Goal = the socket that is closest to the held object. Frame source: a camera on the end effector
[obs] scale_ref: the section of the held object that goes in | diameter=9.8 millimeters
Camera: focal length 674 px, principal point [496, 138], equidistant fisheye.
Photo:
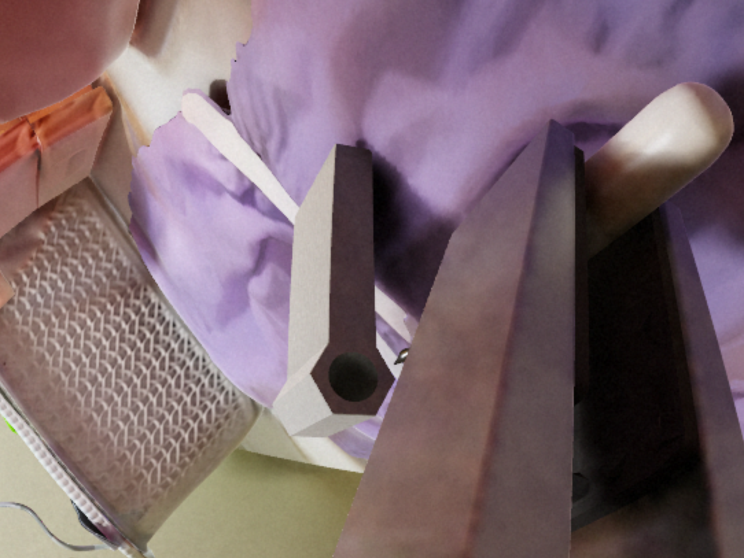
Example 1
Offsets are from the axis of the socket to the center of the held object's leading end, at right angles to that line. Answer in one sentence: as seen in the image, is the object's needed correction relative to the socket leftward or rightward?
Its needed correction is leftward.
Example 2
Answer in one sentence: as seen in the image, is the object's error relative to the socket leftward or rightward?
Its error is rightward.
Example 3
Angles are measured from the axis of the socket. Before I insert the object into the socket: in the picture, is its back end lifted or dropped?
Lifted
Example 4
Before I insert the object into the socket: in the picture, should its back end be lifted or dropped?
Dropped
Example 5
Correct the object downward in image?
Yes
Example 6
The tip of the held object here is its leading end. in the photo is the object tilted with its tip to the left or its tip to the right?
left
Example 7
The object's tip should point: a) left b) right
b
